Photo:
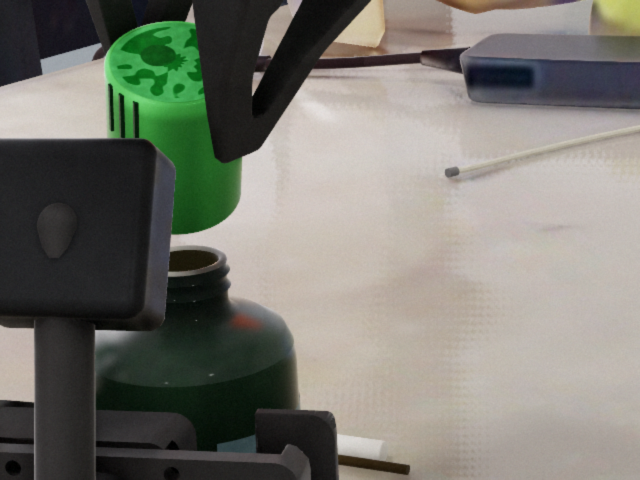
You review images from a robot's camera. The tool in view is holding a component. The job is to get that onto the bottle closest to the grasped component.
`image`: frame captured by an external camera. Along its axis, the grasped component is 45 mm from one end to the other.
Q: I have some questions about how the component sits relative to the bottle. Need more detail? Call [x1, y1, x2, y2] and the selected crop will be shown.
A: [0, 0, 340, 340]
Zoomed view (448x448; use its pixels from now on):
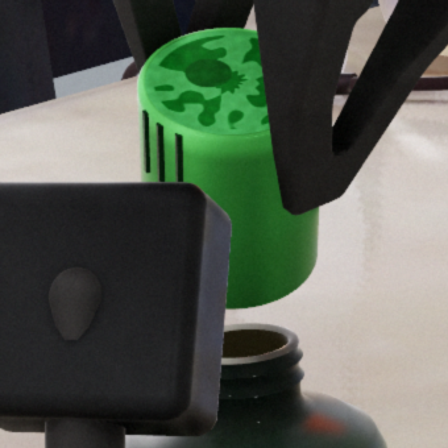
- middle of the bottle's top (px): x=240, y=340
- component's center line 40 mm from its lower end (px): x=230, y=101
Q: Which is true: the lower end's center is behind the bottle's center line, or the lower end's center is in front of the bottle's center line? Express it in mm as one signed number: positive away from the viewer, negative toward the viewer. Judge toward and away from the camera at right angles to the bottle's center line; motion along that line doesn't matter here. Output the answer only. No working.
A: -0.7
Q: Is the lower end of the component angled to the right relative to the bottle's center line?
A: no
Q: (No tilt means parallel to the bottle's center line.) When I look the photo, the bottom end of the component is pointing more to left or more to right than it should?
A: left
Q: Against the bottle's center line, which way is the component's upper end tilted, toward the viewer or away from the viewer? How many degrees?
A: toward, 26 degrees
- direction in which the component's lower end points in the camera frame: [-0.05, 0.73, 0.69]
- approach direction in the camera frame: [0.05, 0.95, 0.31]
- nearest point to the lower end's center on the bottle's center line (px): x=233, y=250
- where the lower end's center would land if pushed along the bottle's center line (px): x=238, y=341
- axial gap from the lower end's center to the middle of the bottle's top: 20.1 mm
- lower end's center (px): x=230, y=251
